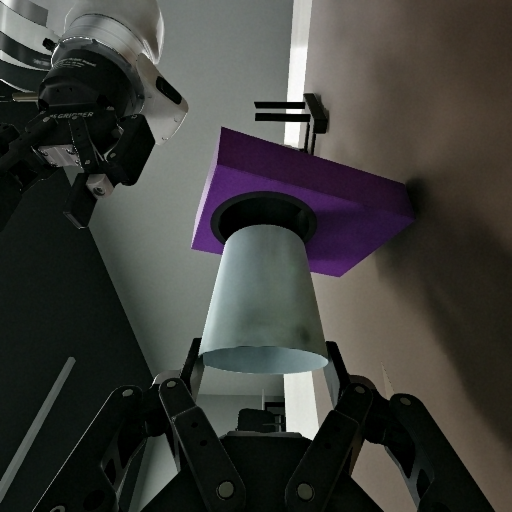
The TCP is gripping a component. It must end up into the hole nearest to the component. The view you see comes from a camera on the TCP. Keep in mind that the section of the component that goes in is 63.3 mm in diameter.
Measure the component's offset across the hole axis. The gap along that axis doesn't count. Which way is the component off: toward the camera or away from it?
Away from the camera, 11 mm.

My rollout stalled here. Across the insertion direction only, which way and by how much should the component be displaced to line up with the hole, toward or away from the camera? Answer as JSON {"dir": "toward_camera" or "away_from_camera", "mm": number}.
{"dir": "toward_camera", "mm": 11}

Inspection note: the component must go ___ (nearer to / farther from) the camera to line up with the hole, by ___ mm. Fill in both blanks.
Nearer to, 11 mm
